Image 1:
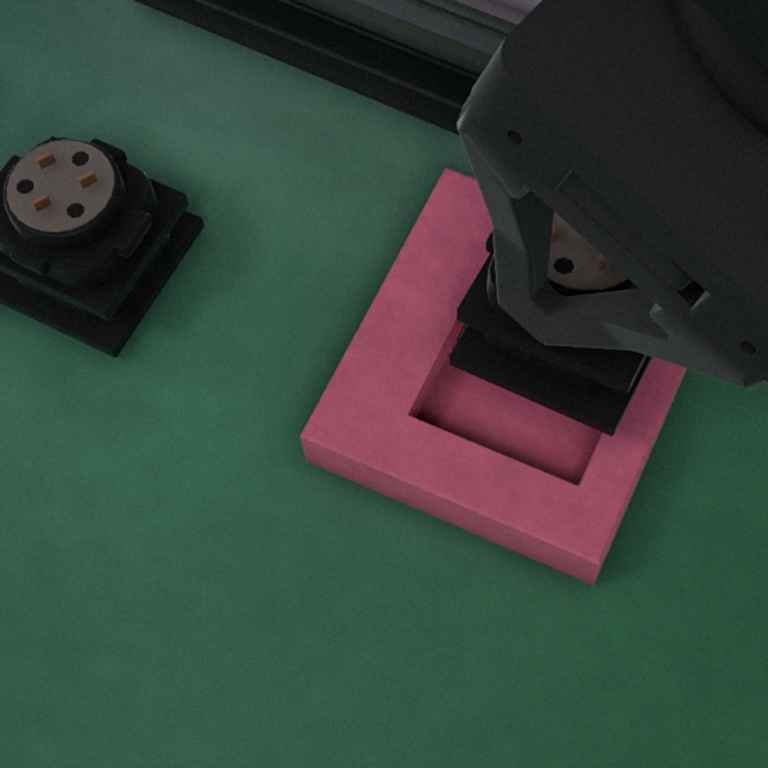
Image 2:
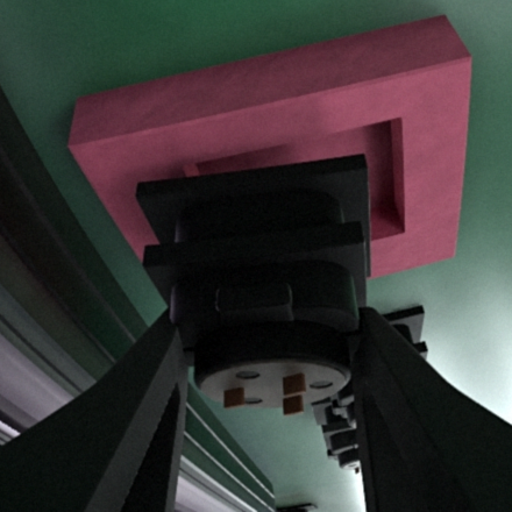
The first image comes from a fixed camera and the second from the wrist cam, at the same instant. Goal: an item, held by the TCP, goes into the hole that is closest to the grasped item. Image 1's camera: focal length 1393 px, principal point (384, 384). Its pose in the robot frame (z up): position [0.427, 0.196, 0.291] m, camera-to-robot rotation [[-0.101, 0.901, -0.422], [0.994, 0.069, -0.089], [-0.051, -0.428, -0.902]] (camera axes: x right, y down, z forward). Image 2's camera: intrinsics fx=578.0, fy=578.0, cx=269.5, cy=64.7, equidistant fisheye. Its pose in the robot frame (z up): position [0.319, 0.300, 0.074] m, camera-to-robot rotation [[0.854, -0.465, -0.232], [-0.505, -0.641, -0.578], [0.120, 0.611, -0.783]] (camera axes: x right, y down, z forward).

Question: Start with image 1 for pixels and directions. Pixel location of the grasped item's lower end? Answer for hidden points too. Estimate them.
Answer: (569, 327)
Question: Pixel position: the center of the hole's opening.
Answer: (530, 368)
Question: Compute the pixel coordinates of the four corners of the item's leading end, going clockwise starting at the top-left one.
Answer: (529, 225), (687, 290), (612, 437), (447, 364)
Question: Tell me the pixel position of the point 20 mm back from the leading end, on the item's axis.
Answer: (577, 279)
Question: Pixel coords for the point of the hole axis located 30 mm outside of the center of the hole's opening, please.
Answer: (536, 307)
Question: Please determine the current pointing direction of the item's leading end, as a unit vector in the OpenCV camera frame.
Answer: [0.02, 0.49, 0.87]
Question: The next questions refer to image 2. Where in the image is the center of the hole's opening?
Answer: (306, 204)
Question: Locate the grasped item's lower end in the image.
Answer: (265, 229)
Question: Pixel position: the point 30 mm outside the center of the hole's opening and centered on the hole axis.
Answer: (331, 320)
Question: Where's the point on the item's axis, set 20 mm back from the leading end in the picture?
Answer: (269, 312)
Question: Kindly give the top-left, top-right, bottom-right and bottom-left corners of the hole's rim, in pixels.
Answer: (181, 165), (402, 116), (405, 232), (231, 271)
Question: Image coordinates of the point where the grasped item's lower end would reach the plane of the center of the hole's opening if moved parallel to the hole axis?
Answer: (260, 200)
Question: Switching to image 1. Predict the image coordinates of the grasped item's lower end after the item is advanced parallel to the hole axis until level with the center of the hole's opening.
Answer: (566, 342)
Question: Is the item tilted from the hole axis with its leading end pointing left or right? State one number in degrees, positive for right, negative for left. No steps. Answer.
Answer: -1
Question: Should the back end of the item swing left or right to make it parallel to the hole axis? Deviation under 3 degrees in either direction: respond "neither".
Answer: neither
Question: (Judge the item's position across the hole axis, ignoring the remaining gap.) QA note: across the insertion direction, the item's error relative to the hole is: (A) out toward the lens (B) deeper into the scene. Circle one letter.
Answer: B
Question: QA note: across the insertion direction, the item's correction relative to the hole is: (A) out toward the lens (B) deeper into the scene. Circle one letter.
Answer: A
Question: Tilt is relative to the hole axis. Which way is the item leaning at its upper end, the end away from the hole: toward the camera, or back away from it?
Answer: Back away from it
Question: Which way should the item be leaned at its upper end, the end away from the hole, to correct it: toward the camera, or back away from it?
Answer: Toward the camera
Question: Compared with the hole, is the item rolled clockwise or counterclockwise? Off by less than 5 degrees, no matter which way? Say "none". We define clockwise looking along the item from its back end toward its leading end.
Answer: none
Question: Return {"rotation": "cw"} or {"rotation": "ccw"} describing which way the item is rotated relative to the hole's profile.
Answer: {"rotation": "cw"}
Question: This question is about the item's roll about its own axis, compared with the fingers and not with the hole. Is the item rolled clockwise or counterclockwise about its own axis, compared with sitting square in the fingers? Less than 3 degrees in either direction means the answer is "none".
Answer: counterclockwise
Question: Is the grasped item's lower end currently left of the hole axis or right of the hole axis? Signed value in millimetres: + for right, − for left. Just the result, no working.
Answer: 8
